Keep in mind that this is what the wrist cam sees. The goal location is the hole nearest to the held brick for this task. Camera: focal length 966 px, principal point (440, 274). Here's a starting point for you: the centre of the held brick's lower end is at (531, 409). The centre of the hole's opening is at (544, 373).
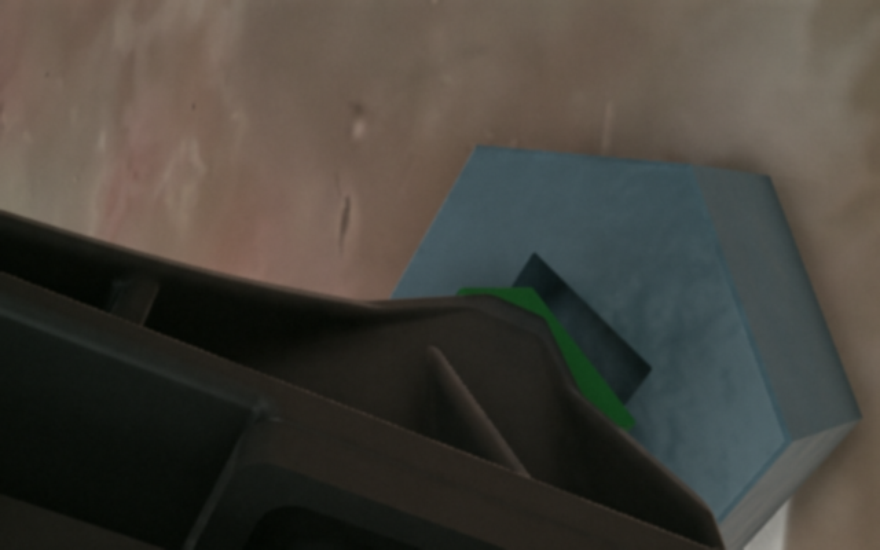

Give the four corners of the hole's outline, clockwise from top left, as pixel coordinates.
(533, 251), (652, 368), (556, 496), (454, 376)

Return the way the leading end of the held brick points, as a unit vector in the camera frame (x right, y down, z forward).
[0.70, 0.00, 0.72]

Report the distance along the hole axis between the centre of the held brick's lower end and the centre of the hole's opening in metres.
0.0069 m

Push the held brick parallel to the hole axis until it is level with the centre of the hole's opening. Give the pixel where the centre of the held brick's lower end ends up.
(553, 405)

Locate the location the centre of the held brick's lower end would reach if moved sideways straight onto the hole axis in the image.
(522, 376)

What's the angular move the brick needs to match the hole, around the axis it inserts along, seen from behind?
6 degrees counterclockwise

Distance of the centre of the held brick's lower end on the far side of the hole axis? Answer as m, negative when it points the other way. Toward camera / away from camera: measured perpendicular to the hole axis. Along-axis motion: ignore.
-0.0007

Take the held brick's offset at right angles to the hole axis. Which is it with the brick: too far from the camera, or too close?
Too close to the camera, 0.7 mm.
